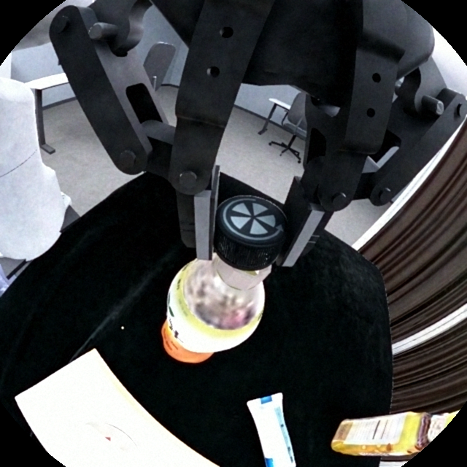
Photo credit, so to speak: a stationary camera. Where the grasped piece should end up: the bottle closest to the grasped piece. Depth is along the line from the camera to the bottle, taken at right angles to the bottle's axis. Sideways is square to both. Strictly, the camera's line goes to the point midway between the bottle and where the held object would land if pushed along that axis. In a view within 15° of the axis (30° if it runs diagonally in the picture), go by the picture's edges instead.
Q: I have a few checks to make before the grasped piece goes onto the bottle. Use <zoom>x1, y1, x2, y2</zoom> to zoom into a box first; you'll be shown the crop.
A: <zoom>180, 200, 290, 310</zoom>
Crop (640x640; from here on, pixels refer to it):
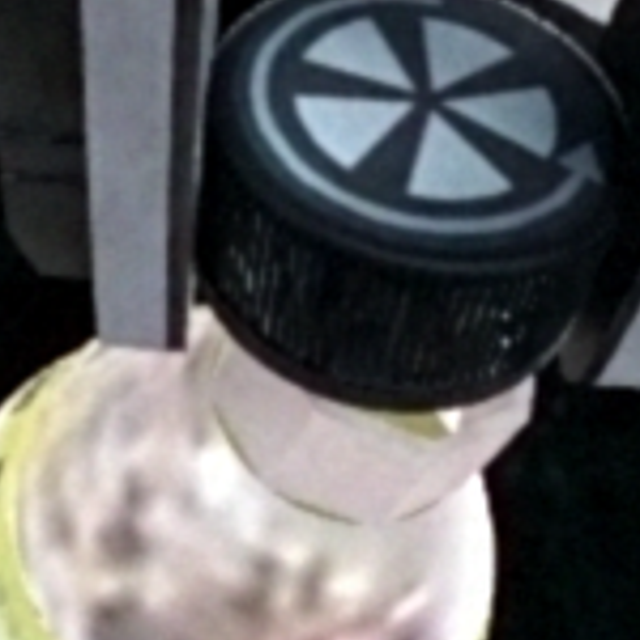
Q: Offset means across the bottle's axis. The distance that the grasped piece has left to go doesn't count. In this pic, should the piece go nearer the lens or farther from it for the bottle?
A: Nearer
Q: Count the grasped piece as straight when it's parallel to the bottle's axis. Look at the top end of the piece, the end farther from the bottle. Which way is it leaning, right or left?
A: Left
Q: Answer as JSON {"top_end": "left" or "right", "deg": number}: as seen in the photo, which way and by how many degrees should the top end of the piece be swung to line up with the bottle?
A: {"top_end": "right", "deg": 11}
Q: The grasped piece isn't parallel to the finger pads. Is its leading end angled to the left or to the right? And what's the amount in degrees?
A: 0 degrees
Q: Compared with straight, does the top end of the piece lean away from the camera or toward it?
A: toward
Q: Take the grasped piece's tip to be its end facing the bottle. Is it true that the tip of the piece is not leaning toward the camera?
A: Yes
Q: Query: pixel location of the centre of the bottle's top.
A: [403, 318]
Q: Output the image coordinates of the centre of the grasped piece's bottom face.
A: [387, 247]
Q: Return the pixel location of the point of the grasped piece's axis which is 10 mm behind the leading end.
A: [411, 160]
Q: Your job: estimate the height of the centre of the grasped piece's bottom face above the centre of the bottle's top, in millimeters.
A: 4
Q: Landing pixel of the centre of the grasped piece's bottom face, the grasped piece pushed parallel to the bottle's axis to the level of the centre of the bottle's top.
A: [369, 276]
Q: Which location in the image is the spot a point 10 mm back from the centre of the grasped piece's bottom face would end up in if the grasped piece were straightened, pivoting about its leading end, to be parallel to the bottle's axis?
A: [439, 164]
